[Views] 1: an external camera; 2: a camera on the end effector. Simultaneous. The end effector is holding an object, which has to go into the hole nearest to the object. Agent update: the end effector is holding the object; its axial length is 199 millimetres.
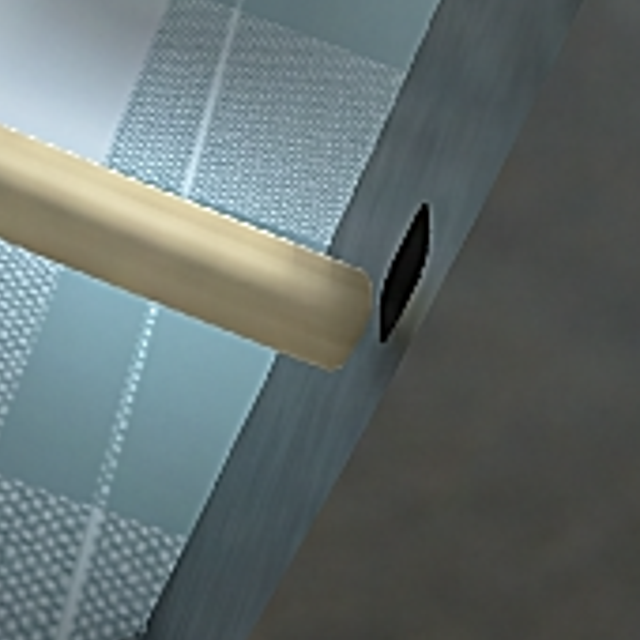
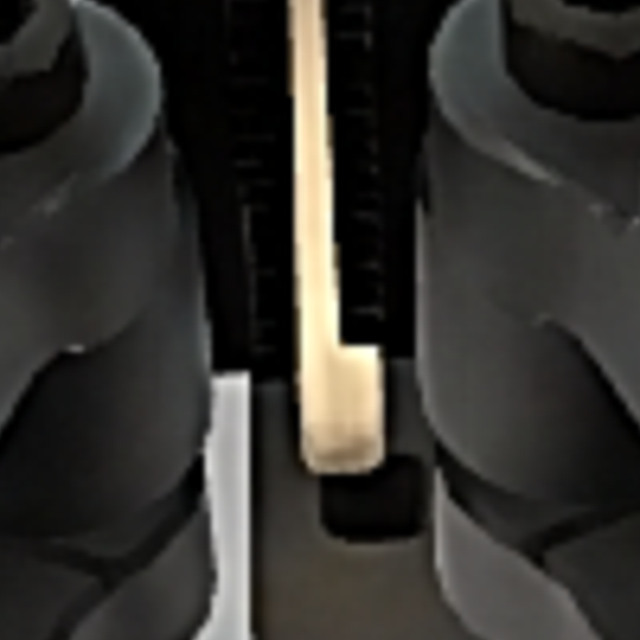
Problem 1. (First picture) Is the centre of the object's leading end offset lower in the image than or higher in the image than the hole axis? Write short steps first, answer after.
Leading end at [355, 324], hole at [403, 273]
Gap along the axis ≈ 1.8 mm
Pushed straight in, it lands at [382, 333]
Its miss has a component of 63.8 px down in the image
Scale that way ≈ 16.01 px/mm
Offset = 63.8 / 16.01 = 4.0 mm
Answer: lower

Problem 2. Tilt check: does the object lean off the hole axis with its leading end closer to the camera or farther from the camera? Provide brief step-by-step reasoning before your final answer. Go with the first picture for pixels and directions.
If it were straight, the object would be seen about 79° from end-on
It's seen about 76° from end-on
Its back end leans 79 - 76 = 3° closer to the camera, so its leading end points farther from the camera
Answer: farther
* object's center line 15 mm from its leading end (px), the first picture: [132, 235]
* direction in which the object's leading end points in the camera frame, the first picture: [0.92, 0.38, 0.07]
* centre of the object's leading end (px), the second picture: [343, 444]
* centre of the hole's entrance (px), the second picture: [375, 496]
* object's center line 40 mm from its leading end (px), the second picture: [324, 60]
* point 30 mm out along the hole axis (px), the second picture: [374, 204]
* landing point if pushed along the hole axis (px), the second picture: [343, 460]
